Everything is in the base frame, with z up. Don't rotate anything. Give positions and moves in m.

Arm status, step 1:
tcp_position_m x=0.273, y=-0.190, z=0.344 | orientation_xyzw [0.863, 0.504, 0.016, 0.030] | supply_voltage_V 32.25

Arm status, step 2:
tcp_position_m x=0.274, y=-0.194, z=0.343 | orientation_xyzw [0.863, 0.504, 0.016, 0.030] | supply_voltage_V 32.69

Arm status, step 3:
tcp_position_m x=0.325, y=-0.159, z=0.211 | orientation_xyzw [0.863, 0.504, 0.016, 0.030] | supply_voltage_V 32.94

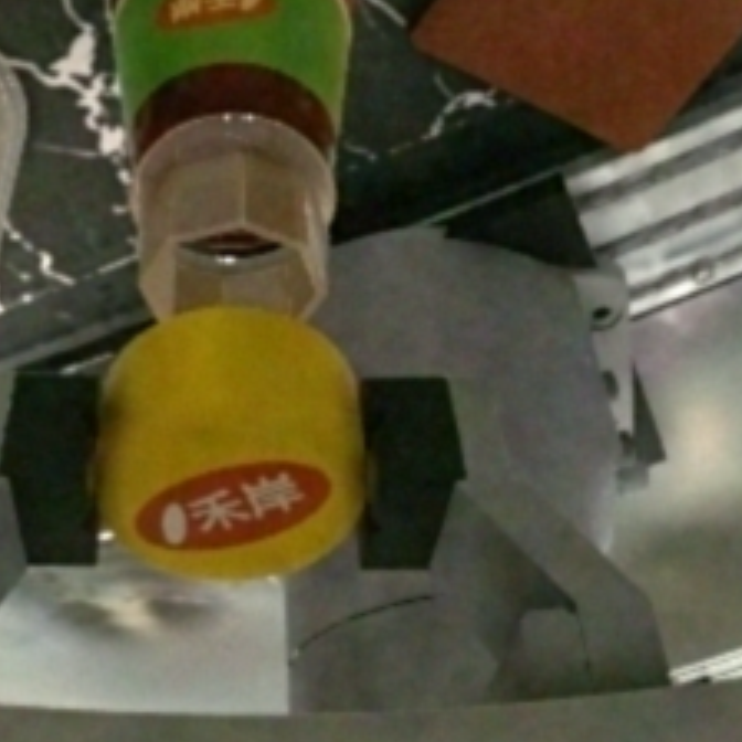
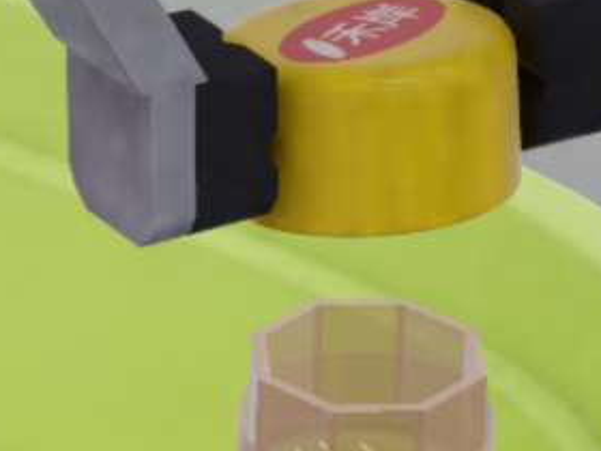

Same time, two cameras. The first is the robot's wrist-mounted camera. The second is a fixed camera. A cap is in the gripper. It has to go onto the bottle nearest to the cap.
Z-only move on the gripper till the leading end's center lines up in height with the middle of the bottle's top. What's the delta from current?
x=0.000, y=0.000, z=-0.020
